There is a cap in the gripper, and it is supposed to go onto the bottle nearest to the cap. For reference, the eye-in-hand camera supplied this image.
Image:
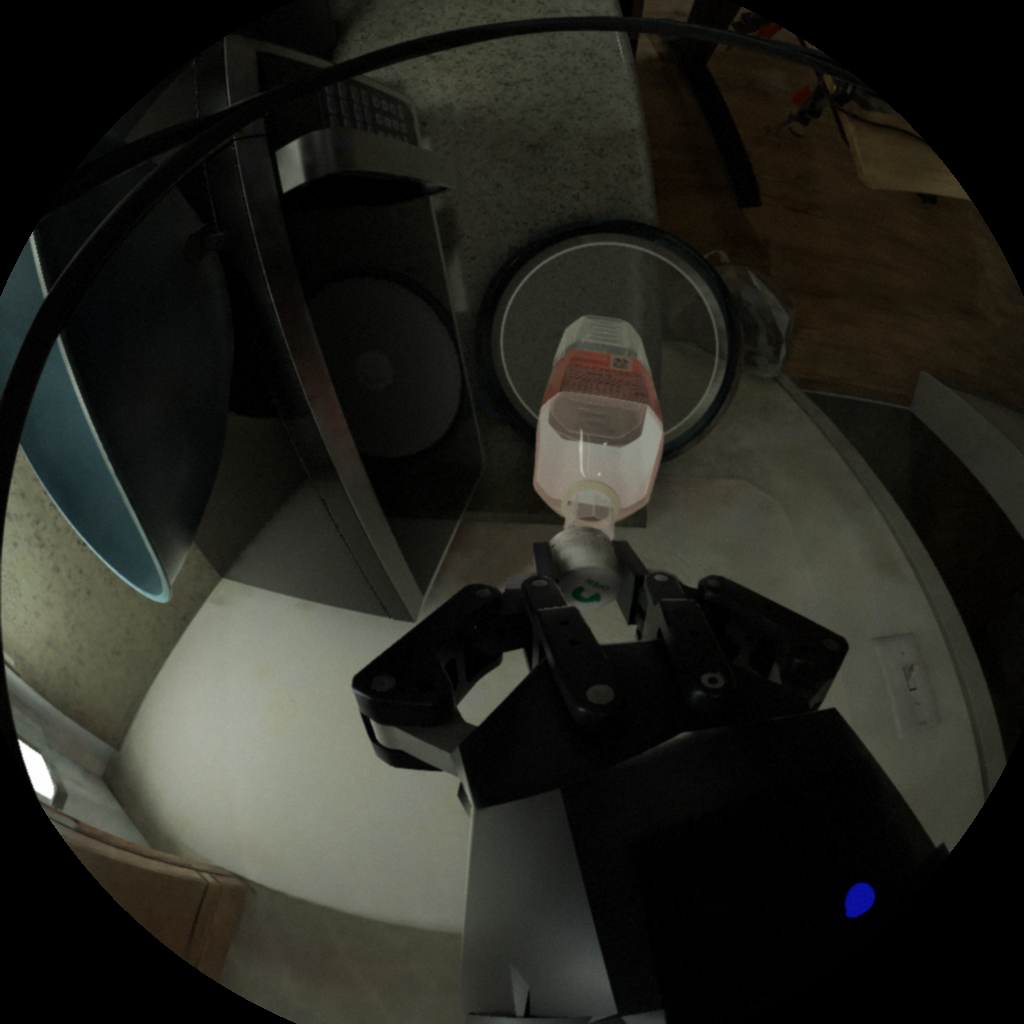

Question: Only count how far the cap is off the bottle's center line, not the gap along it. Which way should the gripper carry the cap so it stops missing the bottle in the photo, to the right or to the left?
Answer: It should carry it to the right.
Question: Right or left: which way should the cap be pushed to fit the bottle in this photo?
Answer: It should be pushed to the right.
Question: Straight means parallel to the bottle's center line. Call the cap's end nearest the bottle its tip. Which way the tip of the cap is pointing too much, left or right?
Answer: It points too much to the left.
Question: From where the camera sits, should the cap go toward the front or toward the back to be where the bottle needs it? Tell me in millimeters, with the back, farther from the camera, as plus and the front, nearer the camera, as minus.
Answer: +4.9 mm
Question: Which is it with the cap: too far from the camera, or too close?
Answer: Too close to the camera, 4.9 mm.
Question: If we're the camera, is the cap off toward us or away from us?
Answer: toward us
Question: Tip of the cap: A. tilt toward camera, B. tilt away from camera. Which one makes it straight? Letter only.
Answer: A
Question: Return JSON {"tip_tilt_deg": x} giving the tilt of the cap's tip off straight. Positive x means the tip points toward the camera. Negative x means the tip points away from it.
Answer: {"tip_tilt_deg": -4}
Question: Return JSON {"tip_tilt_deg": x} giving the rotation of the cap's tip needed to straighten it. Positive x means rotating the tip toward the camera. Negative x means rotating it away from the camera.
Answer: {"tip_tilt_deg": 4}
